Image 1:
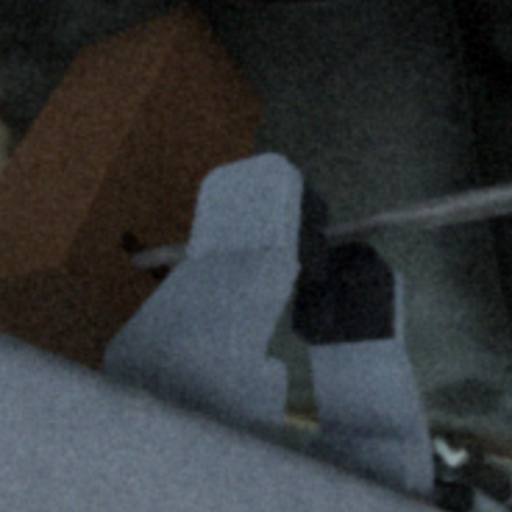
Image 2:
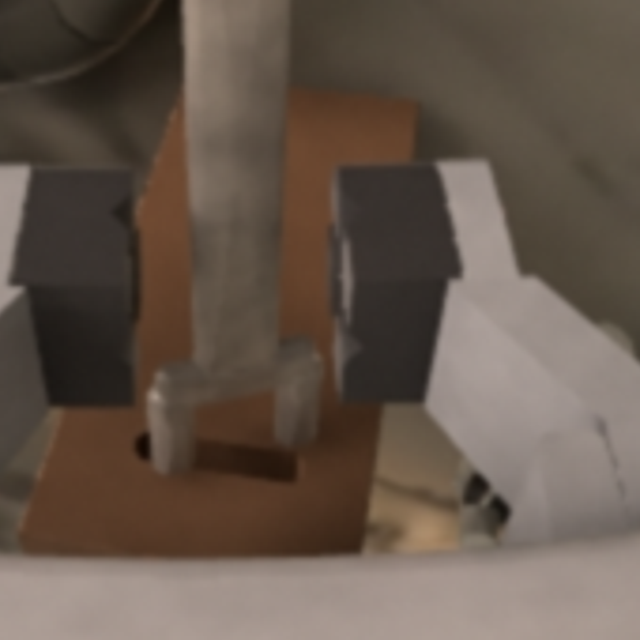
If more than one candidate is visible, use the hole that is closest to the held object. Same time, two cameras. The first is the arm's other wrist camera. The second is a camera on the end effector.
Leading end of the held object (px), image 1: (159, 267)
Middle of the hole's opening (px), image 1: (151, 264)
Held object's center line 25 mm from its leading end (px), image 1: (255, 248)
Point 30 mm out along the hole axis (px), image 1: (266, 241)
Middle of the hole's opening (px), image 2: (219, 457)
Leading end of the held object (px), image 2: (235, 453)
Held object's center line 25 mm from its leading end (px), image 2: (236, 321)
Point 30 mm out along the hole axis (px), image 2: (213, 296)
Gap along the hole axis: 0.7 mm
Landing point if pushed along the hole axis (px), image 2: (235, 456)
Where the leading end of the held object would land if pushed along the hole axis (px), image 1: (157, 268)
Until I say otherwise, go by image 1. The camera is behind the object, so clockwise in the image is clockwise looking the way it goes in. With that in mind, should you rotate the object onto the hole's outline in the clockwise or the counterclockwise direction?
Rotate it in the clockwise direction.
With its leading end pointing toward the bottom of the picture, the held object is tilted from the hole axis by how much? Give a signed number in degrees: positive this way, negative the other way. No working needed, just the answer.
0
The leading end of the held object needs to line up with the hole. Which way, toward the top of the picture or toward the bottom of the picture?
Up
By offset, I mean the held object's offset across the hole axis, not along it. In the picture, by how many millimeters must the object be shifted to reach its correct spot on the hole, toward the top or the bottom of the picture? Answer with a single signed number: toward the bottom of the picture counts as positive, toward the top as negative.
-1.0 mm
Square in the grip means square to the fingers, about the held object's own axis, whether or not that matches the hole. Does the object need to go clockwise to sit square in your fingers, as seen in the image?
Yes
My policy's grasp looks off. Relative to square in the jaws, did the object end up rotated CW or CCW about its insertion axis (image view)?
CCW
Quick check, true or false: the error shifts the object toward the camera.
False
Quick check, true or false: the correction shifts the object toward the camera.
True
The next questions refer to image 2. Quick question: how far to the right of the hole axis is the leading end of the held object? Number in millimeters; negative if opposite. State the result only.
2.0
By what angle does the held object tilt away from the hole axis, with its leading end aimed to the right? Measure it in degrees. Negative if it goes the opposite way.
-1
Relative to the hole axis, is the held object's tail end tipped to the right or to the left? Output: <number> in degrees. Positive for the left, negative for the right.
-1
